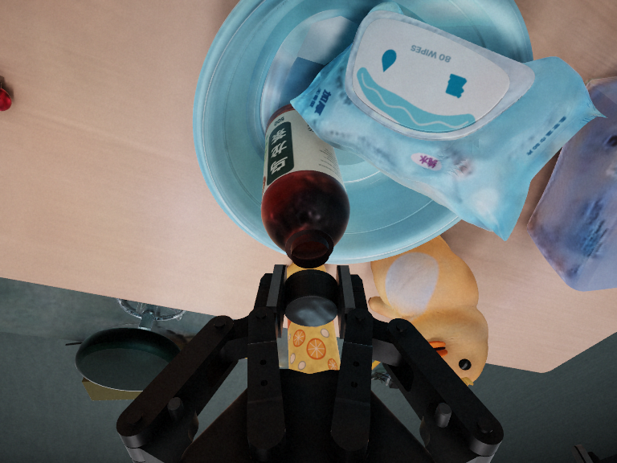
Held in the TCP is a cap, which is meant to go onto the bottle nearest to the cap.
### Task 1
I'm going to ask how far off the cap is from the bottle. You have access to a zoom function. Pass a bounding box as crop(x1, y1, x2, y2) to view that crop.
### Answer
crop(230, 210, 350, 330)
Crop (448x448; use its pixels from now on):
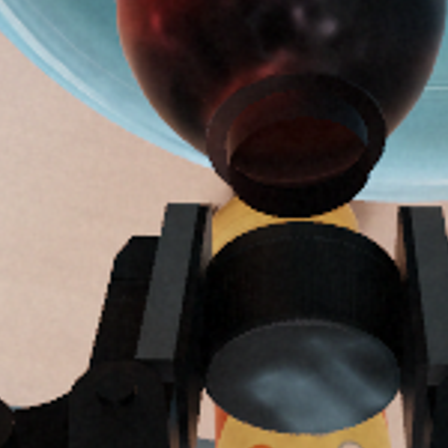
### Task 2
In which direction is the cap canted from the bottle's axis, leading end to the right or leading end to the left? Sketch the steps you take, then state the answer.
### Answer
Leading end at (302, 286)
10 mm back along its center line: (302, 339)
If it were straight, that would be at (308, 338)
The difference has a component of 6.4 px to the left
At about 6.69 px/mm, that's 6.4 / 6.69 = 1.0 mm
Its back end leans asin(1.0 / 10) = 6° that way, so its leading end points to the right
Answer: right
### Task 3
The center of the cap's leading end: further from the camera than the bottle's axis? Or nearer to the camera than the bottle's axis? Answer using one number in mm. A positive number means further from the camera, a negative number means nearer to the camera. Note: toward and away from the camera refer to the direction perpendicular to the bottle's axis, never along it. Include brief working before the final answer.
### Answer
Leading end at (302, 286), bottle at (296, 142)
Gap along the axis ≈ 33.7 mm
Pushed straight on, it lands at (286, 136)
Its miss has a component of 7.3 px nearer to the camera
Scale that way ≈ 4.08 px/mm
Offset = 7.3 / 4.08 = 1.8 mm
Answer: -1.8
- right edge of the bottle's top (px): (387, 132)
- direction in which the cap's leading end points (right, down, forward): [0.02, -0.67, 0.75]
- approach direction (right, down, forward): [-0.08, -0.66, 0.75]
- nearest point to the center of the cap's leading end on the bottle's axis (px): (314, 292)
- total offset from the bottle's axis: 2.5 mm
